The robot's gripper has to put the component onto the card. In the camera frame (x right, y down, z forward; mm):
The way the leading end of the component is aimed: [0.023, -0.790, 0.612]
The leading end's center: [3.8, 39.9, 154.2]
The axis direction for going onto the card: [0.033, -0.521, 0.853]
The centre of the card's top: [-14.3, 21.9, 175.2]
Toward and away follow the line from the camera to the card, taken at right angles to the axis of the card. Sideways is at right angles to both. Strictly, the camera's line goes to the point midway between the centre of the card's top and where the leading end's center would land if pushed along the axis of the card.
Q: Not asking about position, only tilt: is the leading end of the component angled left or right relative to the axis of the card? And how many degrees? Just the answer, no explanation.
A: left, 2°
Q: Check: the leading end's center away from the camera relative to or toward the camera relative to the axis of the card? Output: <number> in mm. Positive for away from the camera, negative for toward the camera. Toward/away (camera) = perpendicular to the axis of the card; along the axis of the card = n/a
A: 2.9
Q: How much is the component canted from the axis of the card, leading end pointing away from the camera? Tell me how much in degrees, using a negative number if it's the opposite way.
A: -21
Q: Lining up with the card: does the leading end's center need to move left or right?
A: left
